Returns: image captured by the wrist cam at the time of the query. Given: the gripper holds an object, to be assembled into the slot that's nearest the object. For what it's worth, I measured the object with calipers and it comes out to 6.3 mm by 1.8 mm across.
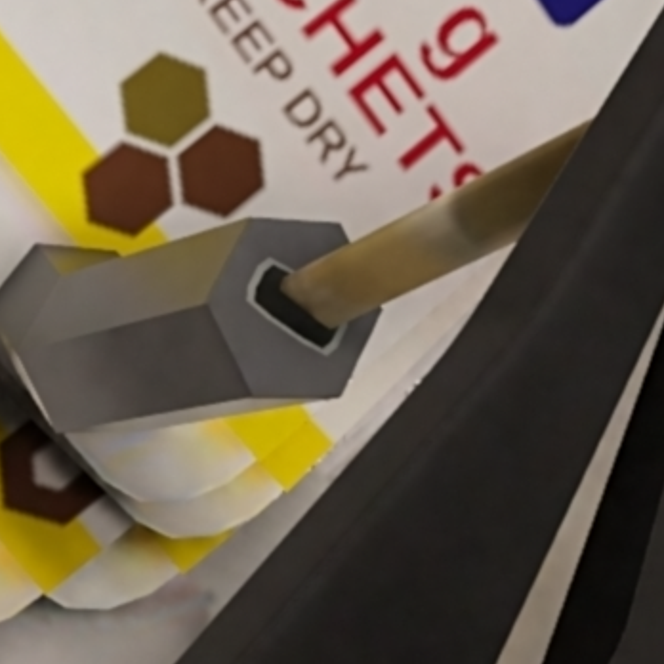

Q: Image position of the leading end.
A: (309, 302)
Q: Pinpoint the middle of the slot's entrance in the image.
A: (298, 306)
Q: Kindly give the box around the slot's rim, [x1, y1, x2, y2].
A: [254, 264, 340, 348]
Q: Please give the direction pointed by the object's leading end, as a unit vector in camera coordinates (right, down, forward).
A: [-0.63, 0.39, 0.67]
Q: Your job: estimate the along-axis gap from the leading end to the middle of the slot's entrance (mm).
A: 1.1 mm
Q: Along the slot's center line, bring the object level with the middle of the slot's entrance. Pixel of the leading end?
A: (303, 303)
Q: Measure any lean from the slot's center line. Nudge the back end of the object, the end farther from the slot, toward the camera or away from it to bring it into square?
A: Toward the camera
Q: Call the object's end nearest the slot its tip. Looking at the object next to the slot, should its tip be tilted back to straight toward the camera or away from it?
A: Its tip should be tilted back away from the camera.
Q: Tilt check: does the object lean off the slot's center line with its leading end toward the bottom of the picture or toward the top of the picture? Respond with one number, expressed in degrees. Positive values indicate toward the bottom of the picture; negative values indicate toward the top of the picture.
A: 7
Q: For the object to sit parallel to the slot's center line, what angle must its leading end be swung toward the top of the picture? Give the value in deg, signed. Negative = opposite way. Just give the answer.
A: 7
